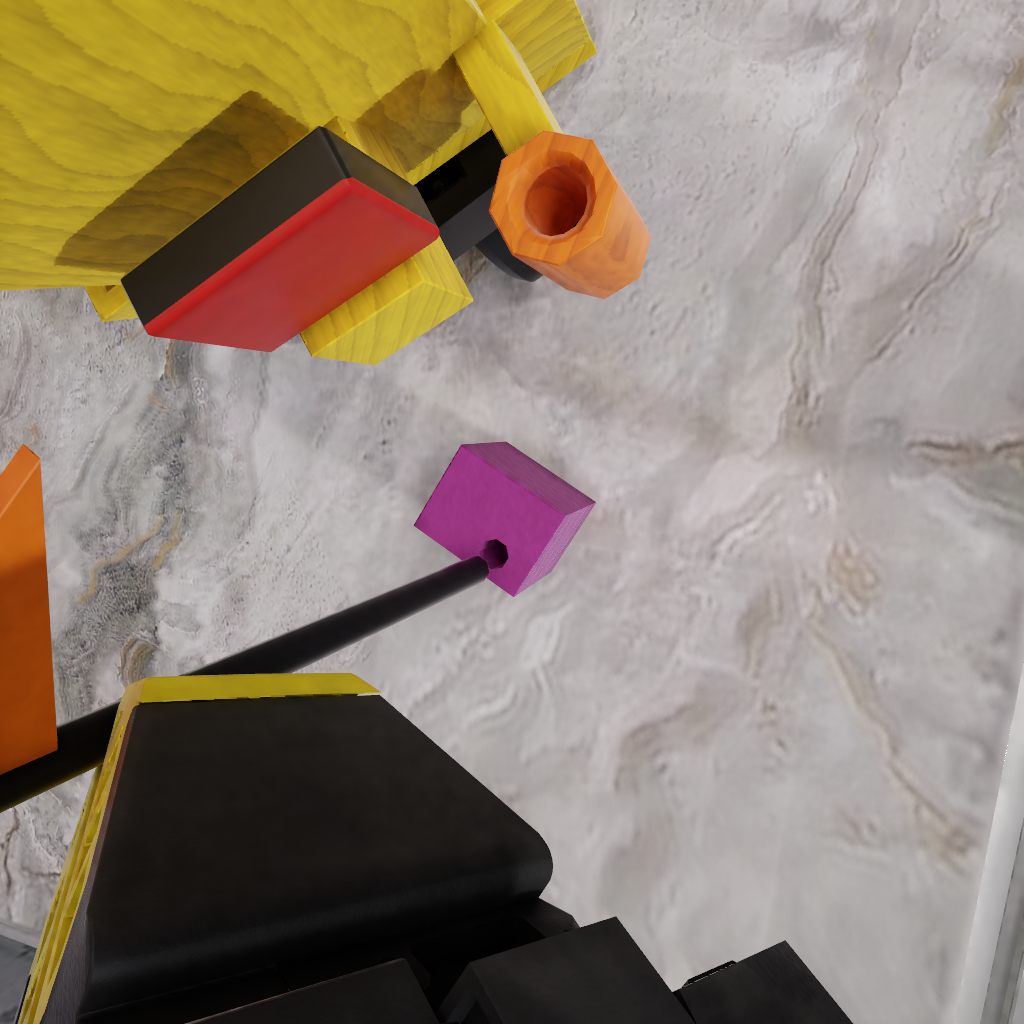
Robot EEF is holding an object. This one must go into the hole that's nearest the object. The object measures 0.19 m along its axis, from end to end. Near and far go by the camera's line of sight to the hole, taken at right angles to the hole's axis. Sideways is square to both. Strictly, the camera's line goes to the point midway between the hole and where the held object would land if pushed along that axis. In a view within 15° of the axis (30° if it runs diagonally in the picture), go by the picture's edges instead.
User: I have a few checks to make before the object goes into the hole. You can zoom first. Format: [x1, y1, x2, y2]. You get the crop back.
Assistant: [430, 520, 540, 630]
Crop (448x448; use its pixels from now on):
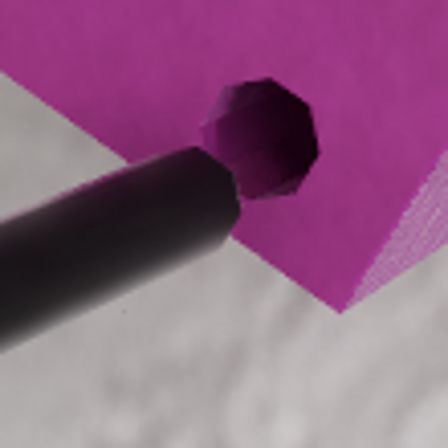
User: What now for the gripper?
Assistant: Tilt the object's tail end 8° towards the camera, pivoting on its leading end. Move the object 2.0 mm up in the image and 2.1 mm towards the camera. Then guide it straight in.
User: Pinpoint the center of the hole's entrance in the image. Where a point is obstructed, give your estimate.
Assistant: (260, 139)
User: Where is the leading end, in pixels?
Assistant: (201, 195)
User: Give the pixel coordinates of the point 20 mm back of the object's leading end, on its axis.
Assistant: (75, 251)
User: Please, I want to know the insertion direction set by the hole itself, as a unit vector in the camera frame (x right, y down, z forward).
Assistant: [0.30, -0.10, 0.95]
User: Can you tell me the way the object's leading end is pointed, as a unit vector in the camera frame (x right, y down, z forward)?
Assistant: [0.41, -0.14, 0.90]
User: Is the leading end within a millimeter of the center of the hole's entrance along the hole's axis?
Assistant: no
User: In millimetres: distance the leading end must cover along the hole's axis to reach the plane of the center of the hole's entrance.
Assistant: 11.1 mm
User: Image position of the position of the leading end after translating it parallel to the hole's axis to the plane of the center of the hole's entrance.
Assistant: (248, 172)
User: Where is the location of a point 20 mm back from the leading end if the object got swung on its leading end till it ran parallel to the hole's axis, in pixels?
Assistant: (107, 242)
